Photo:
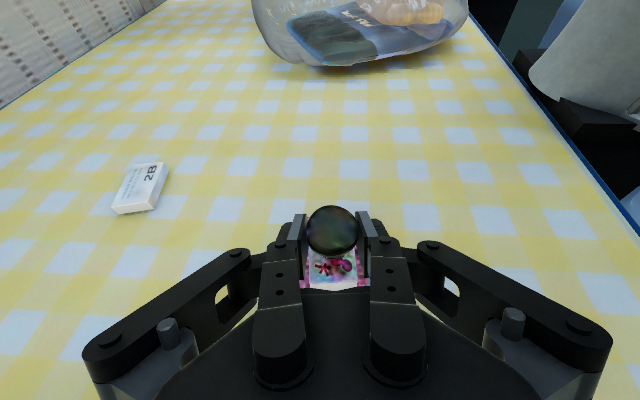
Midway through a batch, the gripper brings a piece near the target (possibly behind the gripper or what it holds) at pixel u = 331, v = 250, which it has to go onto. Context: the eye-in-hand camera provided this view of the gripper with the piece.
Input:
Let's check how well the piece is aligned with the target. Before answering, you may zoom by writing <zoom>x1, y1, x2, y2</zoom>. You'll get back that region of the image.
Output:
<zoom>270, 190, 380, 300</zoom>
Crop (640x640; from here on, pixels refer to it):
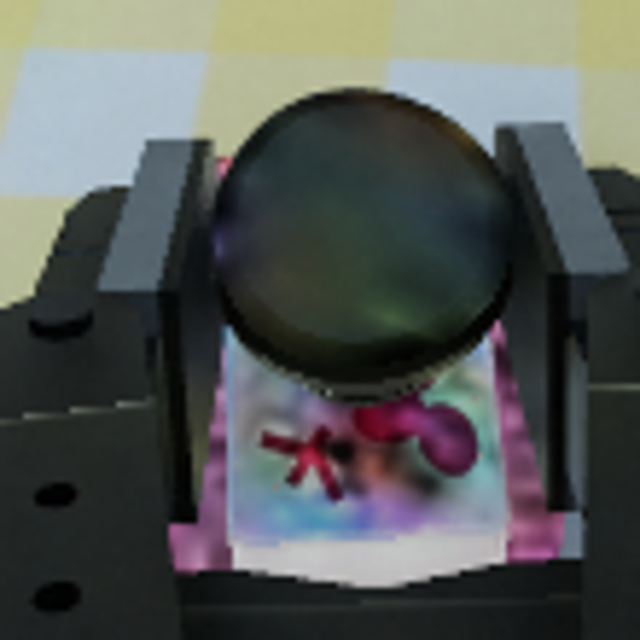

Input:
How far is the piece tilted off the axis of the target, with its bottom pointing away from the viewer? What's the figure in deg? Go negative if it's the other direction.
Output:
10.7

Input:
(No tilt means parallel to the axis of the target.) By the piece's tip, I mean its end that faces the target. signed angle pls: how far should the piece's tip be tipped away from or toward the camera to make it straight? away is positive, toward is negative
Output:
-10.7°

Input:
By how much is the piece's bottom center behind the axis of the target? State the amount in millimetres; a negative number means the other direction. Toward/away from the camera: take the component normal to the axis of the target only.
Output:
2

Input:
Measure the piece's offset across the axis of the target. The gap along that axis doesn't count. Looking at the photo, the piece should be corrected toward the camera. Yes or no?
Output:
Yes
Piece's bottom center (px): (358, 315)
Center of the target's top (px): (358, 354)
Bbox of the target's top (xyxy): [224, 191, 515, 543]
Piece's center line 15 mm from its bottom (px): (357, 267)
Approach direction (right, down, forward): [0.05, 0.63, 0.77]
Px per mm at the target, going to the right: 8.9
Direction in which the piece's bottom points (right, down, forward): [0.05, 0.48, 0.88]
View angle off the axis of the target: 28.5 degrees
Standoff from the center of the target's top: 5 mm
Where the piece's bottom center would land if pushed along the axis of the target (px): (359, 339)
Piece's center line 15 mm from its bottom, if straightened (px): (355, 242)
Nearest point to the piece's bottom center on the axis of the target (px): (357, 330)
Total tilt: 10.7 degrees
